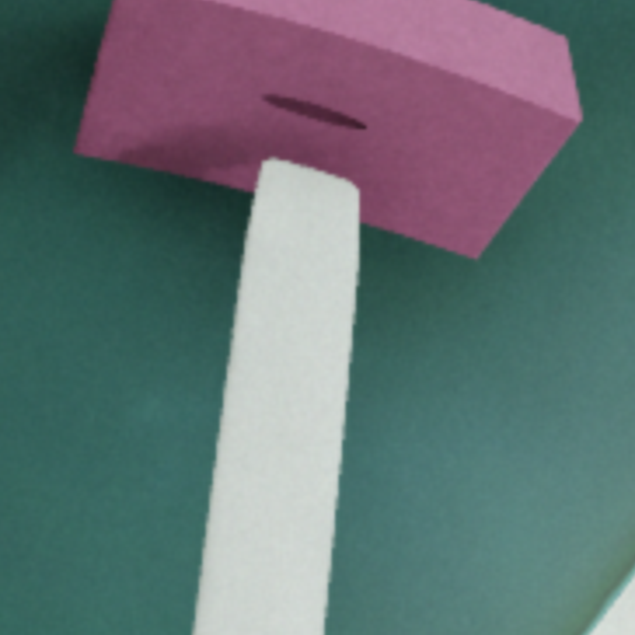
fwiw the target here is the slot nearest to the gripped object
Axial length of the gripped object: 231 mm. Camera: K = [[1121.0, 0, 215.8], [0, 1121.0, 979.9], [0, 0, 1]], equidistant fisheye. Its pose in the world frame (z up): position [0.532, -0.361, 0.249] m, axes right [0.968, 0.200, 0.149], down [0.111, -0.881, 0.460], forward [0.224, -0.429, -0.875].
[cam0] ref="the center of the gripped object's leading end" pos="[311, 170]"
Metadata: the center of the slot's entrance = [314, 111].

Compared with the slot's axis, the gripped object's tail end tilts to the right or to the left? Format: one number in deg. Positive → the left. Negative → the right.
2

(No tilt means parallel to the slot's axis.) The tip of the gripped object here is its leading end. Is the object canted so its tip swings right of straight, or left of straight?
Right

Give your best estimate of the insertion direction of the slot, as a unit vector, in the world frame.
[0.00, 0.83, -0.56]

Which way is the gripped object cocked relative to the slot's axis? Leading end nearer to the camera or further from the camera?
nearer

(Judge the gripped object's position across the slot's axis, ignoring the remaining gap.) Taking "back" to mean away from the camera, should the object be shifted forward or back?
forward

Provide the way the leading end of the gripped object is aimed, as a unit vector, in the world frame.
[0.02, 0.85, -0.53]

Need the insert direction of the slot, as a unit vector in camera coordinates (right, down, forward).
[0.08, -0.99, 0.14]

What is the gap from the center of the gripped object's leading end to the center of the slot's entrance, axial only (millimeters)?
13.0 mm

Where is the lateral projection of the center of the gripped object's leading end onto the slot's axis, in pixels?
[311, 156]

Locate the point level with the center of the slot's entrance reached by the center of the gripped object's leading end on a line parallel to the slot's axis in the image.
[314, 125]
